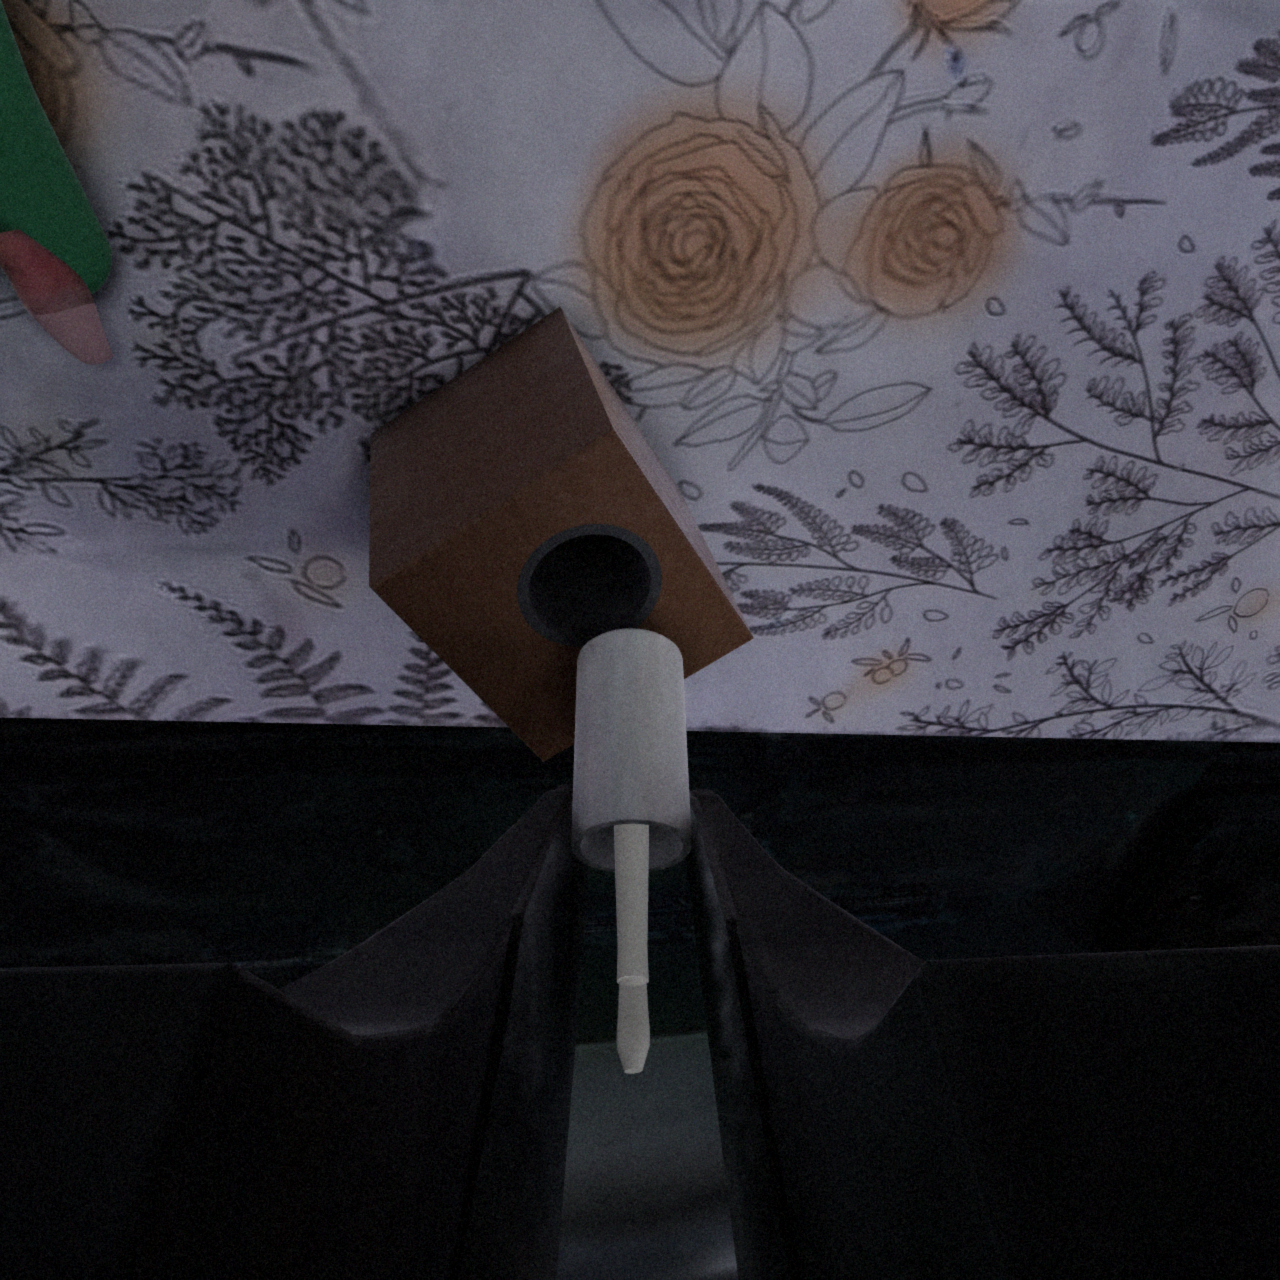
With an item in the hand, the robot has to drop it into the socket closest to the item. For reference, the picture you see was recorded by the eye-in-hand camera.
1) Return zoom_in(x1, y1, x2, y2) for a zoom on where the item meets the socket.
zoom_in(340, 430, 1000, 1090)
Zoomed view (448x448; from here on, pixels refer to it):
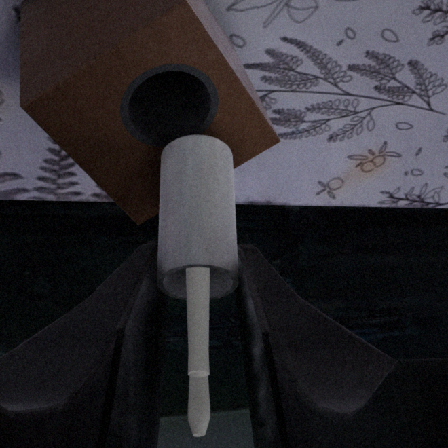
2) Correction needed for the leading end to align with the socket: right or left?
Left
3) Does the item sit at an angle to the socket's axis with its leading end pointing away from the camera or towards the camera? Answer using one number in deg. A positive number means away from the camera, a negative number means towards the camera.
-12
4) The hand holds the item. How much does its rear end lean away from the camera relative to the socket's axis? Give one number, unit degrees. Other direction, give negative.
12
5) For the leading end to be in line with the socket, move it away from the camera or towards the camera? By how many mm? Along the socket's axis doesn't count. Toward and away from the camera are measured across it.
Towards, 9.9 mm
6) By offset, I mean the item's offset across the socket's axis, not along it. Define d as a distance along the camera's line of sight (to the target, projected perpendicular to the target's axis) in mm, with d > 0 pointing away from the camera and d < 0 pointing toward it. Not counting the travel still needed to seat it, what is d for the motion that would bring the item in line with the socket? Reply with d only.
-9.9
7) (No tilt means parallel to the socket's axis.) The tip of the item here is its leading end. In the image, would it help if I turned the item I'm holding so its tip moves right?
No
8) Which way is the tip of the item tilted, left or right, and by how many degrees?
Right, 14 degrees
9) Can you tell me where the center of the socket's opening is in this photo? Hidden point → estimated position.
(169, 107)
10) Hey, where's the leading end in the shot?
(196, 154)
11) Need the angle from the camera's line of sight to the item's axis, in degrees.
53°
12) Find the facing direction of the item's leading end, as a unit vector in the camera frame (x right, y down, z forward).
[-0.01, -0.79, 0.62]
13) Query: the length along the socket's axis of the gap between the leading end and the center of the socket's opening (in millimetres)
5.9 mm
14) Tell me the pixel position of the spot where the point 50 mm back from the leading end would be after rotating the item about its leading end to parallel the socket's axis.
(259, 345)
